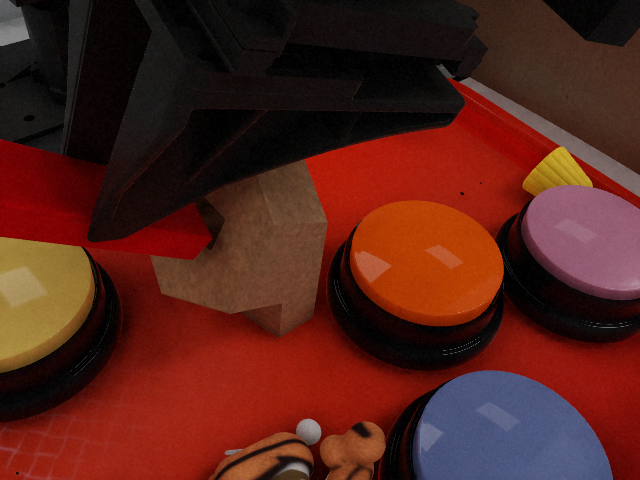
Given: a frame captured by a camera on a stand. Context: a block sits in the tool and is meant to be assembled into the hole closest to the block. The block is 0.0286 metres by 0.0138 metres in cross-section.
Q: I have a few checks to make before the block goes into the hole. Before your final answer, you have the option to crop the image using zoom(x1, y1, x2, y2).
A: zoom(0, 10, 330, 340)
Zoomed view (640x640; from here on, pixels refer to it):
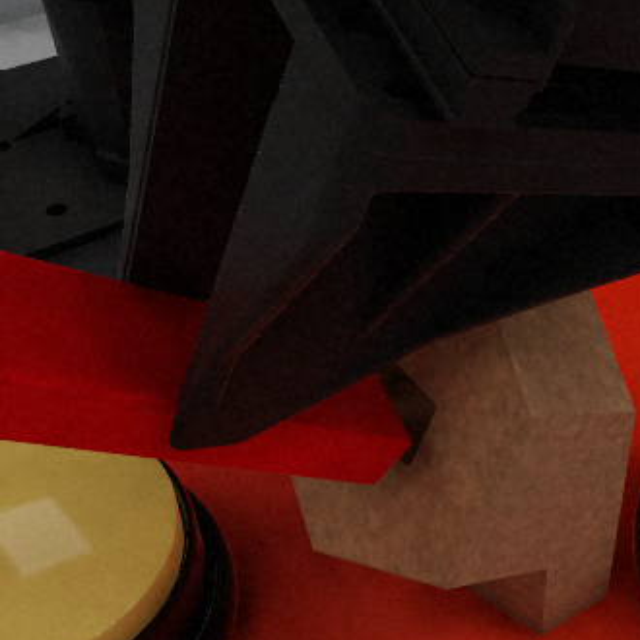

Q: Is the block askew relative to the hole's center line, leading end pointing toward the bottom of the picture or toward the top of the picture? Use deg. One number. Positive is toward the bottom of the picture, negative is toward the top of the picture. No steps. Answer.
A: 10

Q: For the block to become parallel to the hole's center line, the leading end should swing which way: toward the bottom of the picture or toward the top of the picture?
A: Up

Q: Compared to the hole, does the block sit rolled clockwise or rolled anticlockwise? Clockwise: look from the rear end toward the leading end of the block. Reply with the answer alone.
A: Clockwise

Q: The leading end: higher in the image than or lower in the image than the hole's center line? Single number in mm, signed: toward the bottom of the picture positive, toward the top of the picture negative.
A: 3.7

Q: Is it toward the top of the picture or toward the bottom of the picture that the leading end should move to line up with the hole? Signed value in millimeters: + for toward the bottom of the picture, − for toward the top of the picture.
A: -3.7

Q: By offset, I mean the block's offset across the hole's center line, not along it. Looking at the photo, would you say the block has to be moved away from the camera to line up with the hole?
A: Yes

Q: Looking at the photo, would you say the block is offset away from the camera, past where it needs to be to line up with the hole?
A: No

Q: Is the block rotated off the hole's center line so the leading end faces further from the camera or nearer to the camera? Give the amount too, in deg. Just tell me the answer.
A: Further, 3°

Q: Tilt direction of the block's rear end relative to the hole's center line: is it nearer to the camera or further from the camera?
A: Nearer
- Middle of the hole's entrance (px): [381, 393]
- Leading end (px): [367, 412]
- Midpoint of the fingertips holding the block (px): [178, 370]
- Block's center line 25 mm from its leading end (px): [266, 393]
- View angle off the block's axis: 48°
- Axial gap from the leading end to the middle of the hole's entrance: 5.6 mm
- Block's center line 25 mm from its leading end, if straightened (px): [261, 416]
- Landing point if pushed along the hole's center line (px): [389, 411]
